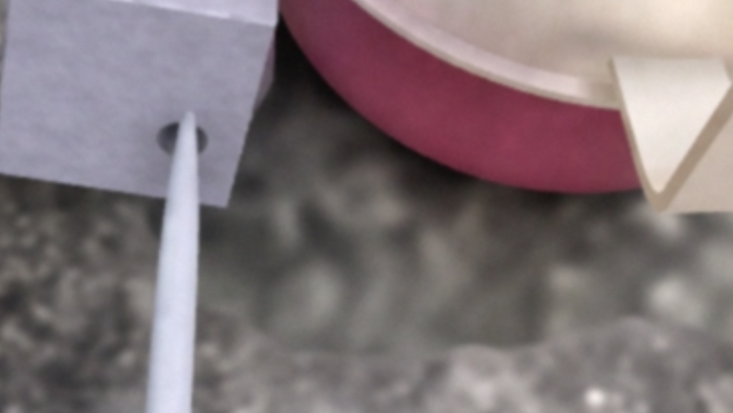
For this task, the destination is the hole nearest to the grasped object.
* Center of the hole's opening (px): [182, 139]
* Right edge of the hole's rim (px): [206, 142]
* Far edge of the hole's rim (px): [180, 156]
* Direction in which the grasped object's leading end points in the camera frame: [0.00, -0.68, 0.73]
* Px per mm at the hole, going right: 6.0
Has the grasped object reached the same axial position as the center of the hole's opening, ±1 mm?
Yes
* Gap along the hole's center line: 0.5 mm
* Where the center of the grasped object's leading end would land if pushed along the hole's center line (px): [188, 114]
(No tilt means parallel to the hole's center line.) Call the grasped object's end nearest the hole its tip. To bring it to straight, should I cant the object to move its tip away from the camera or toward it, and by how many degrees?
Tip away from the camera, 2°
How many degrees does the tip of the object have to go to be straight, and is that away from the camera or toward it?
2°, away from the camera
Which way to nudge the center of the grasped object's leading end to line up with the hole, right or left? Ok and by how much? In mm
0.6 mm left
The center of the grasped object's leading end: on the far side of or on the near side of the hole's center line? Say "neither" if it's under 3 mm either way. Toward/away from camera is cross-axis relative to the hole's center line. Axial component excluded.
Near side
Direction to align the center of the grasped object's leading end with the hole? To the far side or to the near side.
Far side
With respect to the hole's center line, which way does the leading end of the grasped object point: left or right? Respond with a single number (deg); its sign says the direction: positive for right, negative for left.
-1
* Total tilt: 2°
